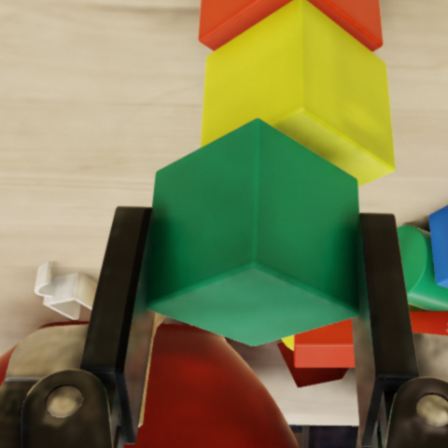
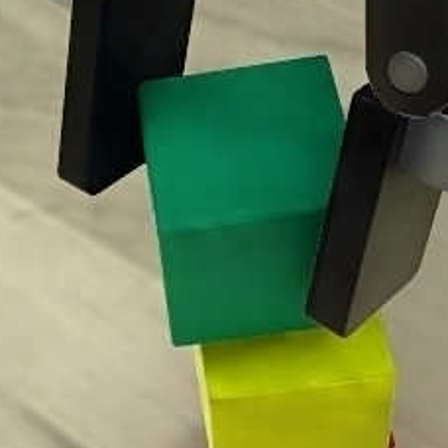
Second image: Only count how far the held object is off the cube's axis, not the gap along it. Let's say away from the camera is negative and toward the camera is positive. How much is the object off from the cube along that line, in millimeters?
-7 mm
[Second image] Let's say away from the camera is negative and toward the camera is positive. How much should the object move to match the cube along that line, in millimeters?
+7 mm
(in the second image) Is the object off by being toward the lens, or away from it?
Away from the lens, 7 mm.
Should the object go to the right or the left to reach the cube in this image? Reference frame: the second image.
The right
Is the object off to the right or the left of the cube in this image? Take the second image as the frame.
The left
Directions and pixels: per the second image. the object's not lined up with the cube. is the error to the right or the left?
to the left
